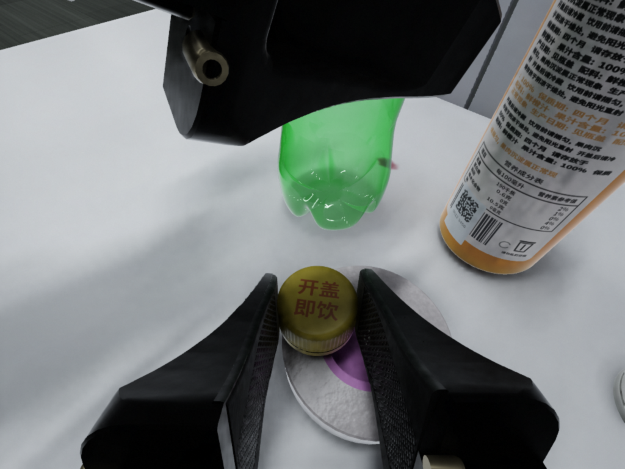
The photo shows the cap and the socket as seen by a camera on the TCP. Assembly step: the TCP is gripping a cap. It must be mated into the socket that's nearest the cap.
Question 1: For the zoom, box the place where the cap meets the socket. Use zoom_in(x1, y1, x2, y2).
zoom_in(180, 139, 510, 469)
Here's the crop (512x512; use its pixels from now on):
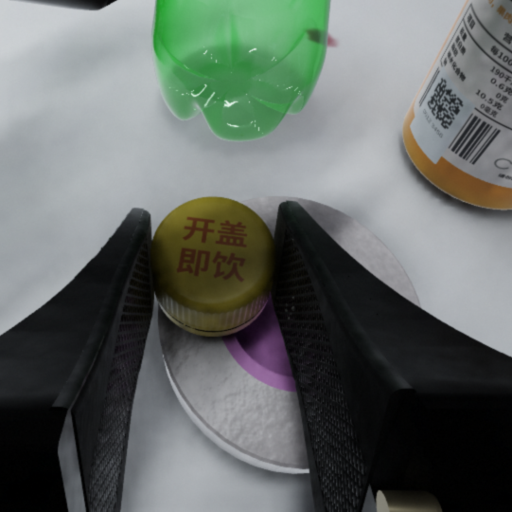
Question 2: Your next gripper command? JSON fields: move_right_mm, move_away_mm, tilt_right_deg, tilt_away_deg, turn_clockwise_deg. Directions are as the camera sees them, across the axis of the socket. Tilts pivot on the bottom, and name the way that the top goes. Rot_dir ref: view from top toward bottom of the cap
{"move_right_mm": 21.6, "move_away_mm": -0.7, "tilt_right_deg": 1, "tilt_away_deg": -1, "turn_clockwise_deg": 0}
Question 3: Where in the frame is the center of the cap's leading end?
(212, 276)
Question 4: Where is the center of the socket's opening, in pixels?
(291, 308)
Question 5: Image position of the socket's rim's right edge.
(354, 327)
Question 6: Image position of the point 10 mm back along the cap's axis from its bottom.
(212, 260)
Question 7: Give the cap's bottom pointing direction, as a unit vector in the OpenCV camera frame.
[-0.01, 0.62, 0.78]
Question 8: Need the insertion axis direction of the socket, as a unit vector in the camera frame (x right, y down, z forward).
[-0.02, 0.61, 0.79]
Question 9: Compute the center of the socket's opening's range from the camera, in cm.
13.2 cm
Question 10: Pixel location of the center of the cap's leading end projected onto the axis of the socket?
(293, 303)
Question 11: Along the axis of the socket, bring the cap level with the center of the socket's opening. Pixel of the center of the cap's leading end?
(211, 282)
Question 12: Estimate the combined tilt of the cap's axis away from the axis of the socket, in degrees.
1
